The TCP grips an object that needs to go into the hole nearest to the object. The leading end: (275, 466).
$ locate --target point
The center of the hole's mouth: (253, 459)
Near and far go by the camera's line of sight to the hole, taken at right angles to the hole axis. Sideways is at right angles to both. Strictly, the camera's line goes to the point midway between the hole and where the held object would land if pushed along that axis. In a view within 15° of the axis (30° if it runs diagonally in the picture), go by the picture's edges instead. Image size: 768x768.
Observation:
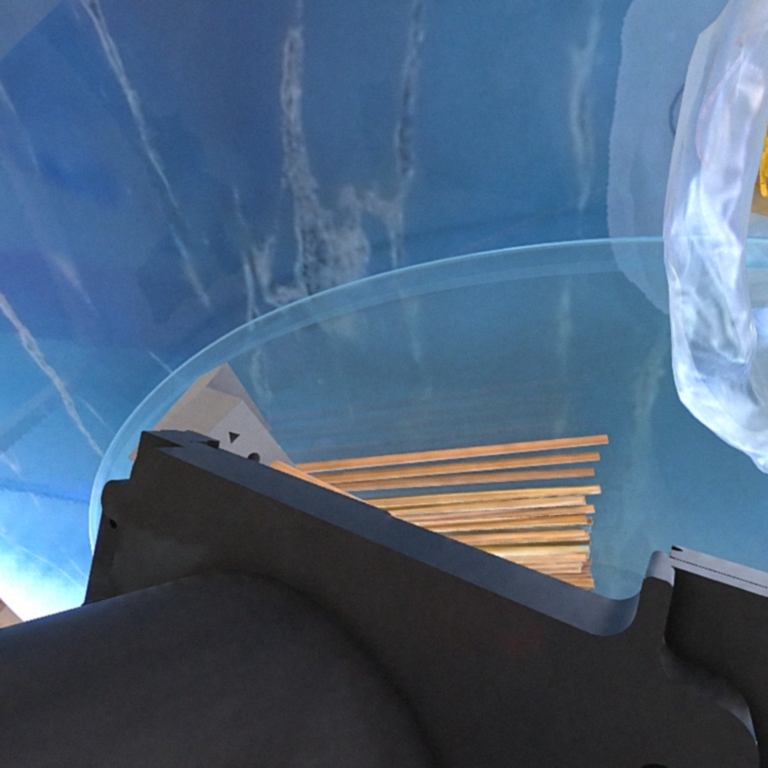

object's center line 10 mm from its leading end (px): (286, 472)
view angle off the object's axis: 37°
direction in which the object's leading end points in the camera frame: [-0.70, -0.15, 0.70]
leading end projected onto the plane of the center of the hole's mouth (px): (250, 454)
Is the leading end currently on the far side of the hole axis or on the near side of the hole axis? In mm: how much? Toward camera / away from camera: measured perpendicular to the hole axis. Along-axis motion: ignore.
3.2 mm to the near side
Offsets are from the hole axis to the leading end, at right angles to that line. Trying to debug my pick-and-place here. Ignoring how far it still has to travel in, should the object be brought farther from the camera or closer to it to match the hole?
Farther
